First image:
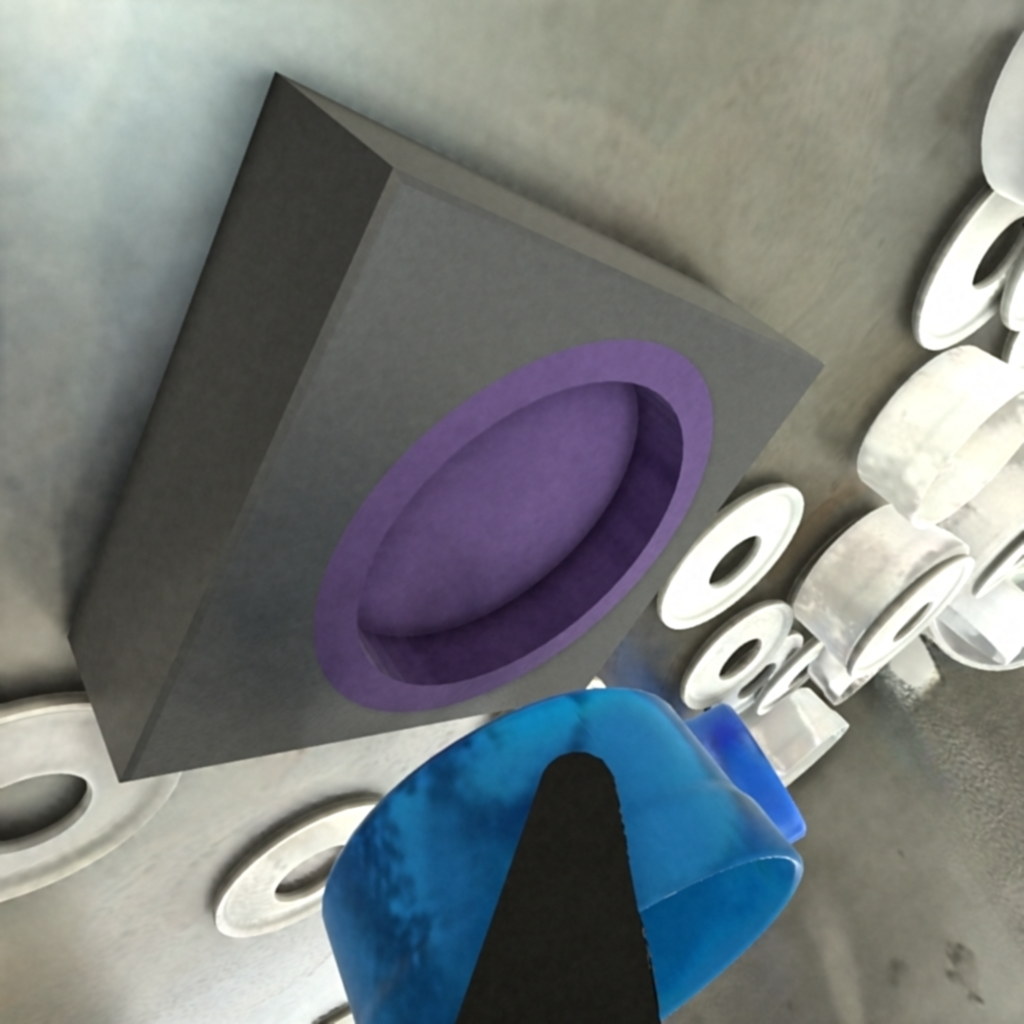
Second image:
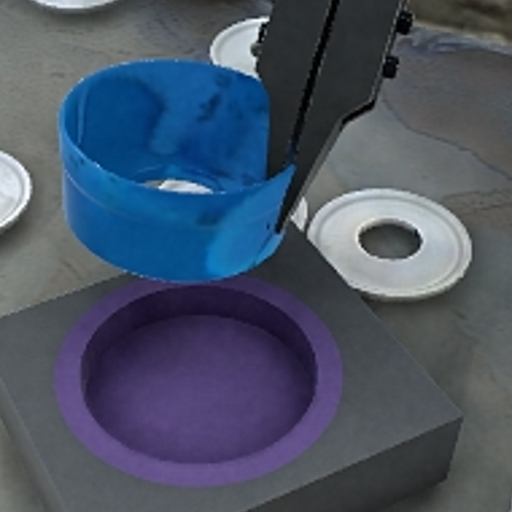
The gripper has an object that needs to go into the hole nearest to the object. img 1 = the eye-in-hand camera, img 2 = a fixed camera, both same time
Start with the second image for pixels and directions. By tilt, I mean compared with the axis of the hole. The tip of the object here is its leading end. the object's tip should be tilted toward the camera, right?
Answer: no
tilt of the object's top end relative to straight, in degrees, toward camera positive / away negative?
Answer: -3°
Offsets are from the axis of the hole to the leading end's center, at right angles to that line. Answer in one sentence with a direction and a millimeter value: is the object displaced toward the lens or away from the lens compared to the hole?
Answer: It is displaced 28.8 mm away from the lens.
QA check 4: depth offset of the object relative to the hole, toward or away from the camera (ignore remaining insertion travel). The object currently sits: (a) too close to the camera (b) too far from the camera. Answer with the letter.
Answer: b
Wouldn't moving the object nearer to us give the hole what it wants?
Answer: Yes
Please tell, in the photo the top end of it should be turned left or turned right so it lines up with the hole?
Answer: left
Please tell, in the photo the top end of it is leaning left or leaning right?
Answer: right
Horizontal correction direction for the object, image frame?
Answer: right
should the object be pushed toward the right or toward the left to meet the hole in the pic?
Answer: toward the right
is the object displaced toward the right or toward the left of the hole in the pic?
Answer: toward the left
